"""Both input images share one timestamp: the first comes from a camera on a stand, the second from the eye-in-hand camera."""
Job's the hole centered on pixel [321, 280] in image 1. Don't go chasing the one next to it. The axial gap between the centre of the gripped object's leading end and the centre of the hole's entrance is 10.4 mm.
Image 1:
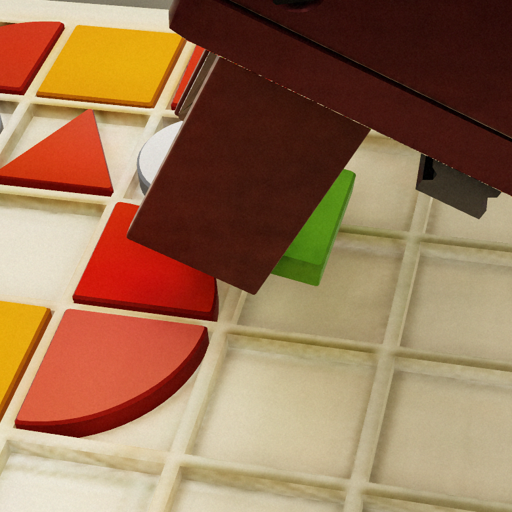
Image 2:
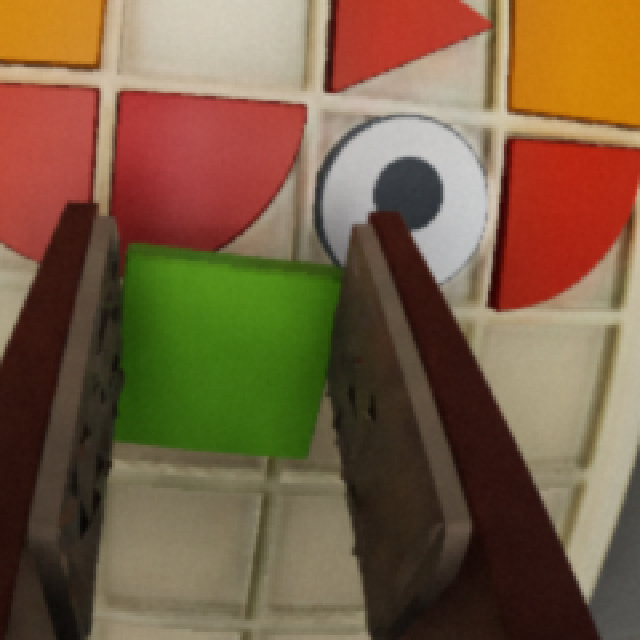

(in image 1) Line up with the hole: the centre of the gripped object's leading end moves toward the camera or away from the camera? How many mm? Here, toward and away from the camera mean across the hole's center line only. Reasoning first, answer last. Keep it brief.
Image 1: leading end at [265, 216], hole at [321, 280]
Image 2: leading end at [221, 350], hole at [185, 395]
Let g be the gap along the axis, d the offset away from image 1's camera, and s the offset to the right in image 1
s ≈ -9.3 mm
In image 1 it looks 11.7 mm out along the axis: 0.7 g + 0.71 d + 0.02 s = 11.7
In image 2 it looks 4.3 mm across the axis (right is positive): 0.98 d + 0.22 s = 4.3
Solving: g = 10.4 mm, d = 6.5 mm
Answer: Toward, 6.5 mm
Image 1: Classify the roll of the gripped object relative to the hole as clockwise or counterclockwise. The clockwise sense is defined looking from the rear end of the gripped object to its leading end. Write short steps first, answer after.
Across its leading end, its midline runs from [195, 197] to [336, 236]
Matched to the hole, that would run from [194, 199] to [337, 234]
So it's rolled about 2° clockwise
Answer: Clockwise
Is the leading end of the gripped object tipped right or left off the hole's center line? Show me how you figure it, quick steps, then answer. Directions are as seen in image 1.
Leading end at [265, 216]
10 mm back along its center line: [271, 174]
If it were straight, that would be at [261, 173]
The difference has a component of 9.6 px right
At about 5.86 px/mm, that's 9.6 / 5.86 = 1.6 mm
Its rear end leans asin(1.6 / 10) = 9° that way, so its leading end points left
Answer: Left
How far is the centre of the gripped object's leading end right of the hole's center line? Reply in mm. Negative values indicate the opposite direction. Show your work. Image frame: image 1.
Leading end at [265, 216], hole at [321, 280]
Gap along the axis ≈ 10.4 mm
Pushed straight in, it lands at [268, 258]
Its miss has a component of 51.3 px left
Scale that way ≈ 5.54 px/mm
Offset = 51.3 / 5.54 = 9.3 mm
Answer: -9.3
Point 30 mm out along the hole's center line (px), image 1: [316, 150]
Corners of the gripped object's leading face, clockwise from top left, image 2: [128, 241], [341, 265], [302, 442], [111, 423]
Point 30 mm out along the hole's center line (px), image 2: [181, 498]
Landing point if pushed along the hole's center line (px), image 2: [219, 328]
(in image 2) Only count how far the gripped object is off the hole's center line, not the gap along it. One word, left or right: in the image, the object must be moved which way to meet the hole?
left
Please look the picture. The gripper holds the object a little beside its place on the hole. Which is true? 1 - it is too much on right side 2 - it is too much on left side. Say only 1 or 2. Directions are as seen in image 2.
1
